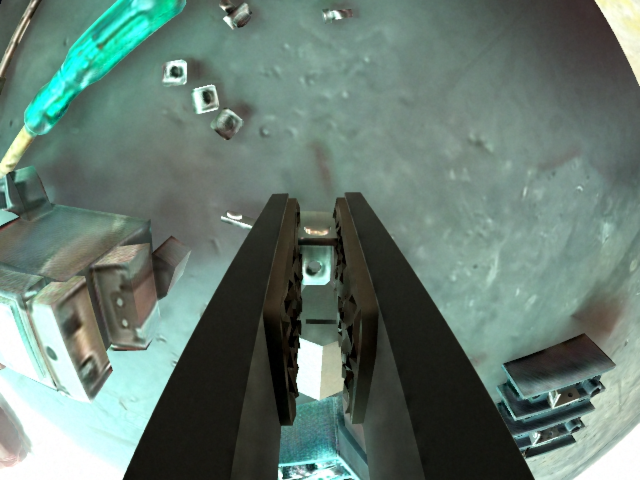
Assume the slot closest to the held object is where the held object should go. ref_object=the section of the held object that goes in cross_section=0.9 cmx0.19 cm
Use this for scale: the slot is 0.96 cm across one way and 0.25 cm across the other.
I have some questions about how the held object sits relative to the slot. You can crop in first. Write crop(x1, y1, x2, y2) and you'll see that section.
crop(210, 170, 390, 350)
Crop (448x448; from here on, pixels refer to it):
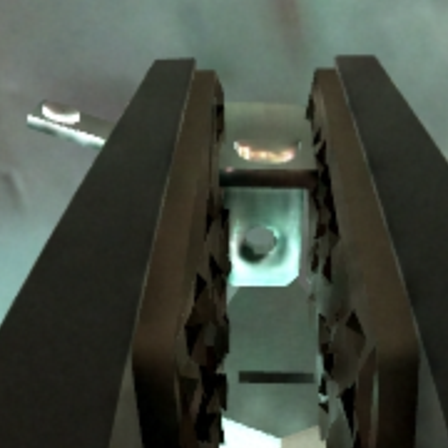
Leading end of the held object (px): x=258, y=280
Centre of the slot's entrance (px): x=276, y=377
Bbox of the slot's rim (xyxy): [238, 371, 315, 383]
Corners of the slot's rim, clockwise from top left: x=238, y=371, x=314, y=372, x=315, y=383, x=238, y=382
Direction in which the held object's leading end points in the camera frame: [-0.04, 0.88, 0.47]
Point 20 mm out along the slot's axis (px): x=284, y=233
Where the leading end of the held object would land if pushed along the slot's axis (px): x=255, y=378
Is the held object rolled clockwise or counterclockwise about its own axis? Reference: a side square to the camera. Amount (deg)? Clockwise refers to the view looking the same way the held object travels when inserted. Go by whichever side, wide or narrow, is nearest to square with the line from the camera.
Counterclockwise, 2°
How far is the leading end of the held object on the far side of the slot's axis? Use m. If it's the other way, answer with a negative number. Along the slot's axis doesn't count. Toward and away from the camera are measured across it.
-0.0004
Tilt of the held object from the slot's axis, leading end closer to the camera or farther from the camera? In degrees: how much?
Farther, 8°
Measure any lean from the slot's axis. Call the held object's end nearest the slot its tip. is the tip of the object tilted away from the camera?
yes
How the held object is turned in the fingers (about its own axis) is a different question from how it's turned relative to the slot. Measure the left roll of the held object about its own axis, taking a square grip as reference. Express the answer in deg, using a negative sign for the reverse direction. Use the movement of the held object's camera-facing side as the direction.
-1
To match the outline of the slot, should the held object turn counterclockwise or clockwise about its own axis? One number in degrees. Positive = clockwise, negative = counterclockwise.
1
